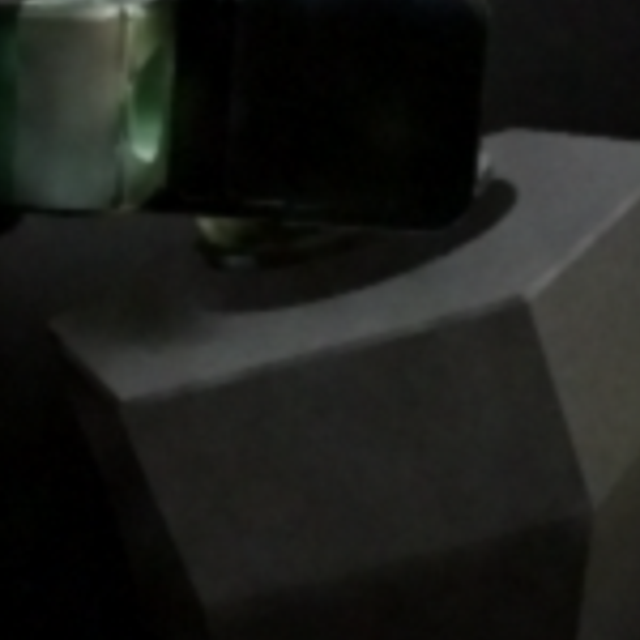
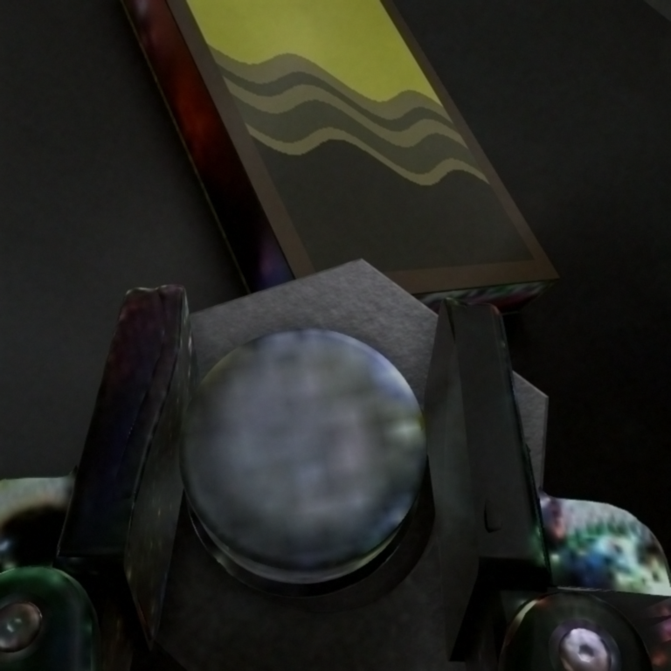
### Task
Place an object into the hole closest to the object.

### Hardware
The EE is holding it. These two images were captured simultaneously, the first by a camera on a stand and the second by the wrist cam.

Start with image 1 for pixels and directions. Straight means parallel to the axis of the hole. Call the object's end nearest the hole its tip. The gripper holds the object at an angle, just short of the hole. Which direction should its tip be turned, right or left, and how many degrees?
Right, 2 degrees
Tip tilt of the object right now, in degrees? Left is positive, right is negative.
+2°
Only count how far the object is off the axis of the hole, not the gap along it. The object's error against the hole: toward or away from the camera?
Away
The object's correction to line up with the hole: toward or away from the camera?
Toward
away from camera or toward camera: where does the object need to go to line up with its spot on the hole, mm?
toward camera, 3 mm
